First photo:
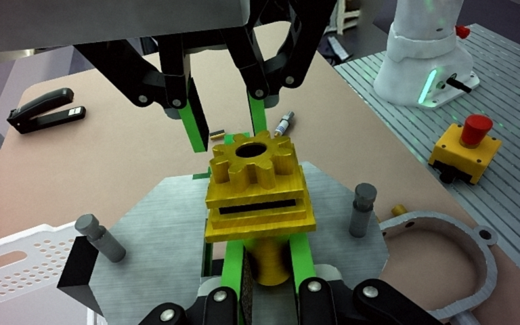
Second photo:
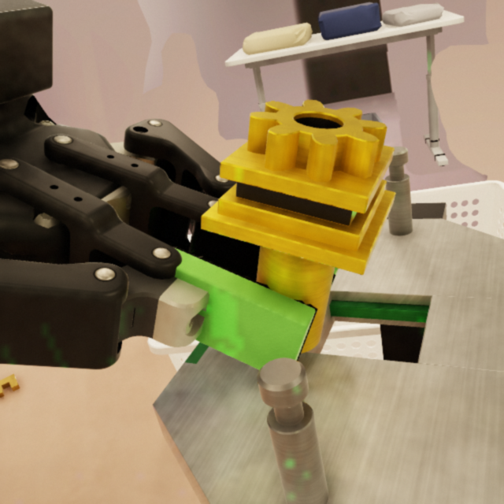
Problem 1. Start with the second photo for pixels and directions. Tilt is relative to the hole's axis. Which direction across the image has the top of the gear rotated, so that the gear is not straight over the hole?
Right

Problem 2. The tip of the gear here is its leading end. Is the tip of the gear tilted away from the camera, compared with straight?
Yes

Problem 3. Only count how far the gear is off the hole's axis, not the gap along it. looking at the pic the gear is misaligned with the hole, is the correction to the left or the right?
to the right

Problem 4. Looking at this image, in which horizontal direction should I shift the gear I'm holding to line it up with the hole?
To the right.

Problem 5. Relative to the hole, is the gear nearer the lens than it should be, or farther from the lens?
Nearer

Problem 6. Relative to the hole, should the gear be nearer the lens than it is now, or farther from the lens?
Farther

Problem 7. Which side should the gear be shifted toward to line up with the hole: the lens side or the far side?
the far side
